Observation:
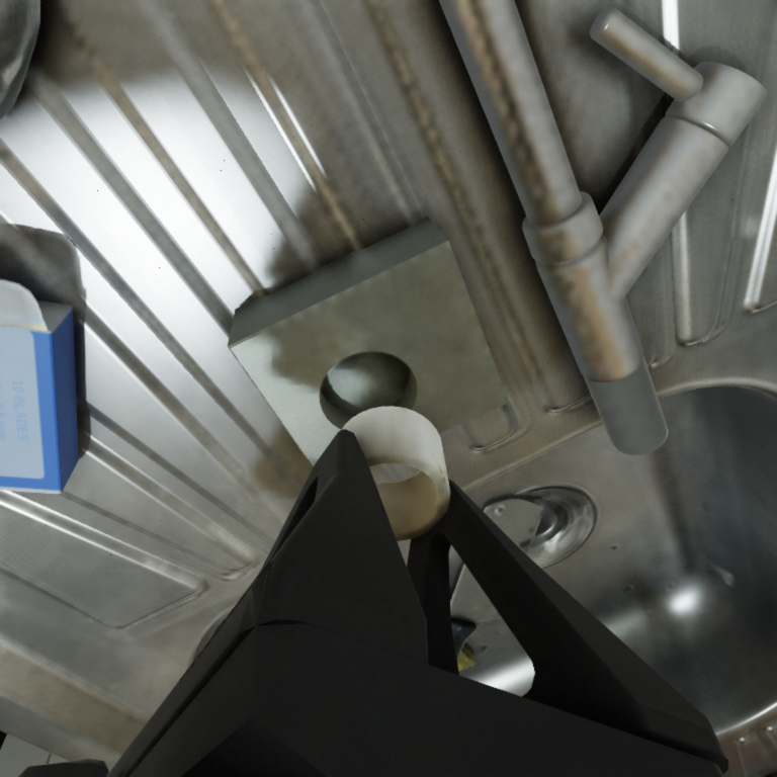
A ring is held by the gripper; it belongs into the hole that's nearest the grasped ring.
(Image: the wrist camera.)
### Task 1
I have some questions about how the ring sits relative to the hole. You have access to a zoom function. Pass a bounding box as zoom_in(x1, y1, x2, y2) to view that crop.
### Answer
zoom_in(190, 320, 440, 570)
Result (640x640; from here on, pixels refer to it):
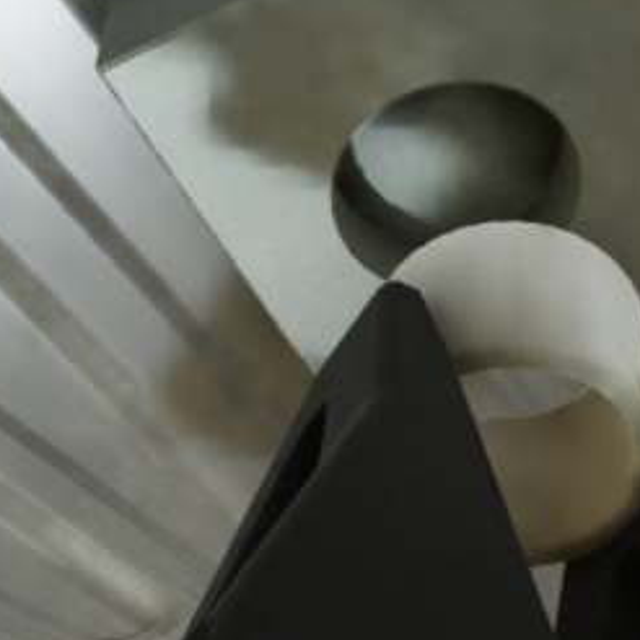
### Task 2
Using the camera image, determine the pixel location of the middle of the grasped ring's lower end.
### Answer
[507, 330]
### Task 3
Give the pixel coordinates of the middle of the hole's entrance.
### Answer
[457, 193]
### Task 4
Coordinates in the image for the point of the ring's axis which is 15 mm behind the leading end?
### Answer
[511, 427]
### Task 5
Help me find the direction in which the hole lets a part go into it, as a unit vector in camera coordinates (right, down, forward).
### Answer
[-0.16, -0.52, 0.84]
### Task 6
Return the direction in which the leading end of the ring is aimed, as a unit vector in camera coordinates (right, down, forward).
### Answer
[-0.03, -0.54, 0.84]
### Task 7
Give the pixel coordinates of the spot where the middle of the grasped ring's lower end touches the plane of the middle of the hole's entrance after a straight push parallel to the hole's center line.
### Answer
[472, 192]
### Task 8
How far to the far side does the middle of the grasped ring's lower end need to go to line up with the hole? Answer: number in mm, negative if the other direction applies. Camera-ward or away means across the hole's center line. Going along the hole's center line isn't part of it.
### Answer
0
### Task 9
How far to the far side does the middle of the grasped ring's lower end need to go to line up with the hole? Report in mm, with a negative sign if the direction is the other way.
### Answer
0
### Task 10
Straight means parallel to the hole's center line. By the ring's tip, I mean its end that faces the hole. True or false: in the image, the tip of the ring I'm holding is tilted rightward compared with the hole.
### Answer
True
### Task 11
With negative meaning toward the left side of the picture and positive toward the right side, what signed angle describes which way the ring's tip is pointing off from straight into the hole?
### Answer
+7°
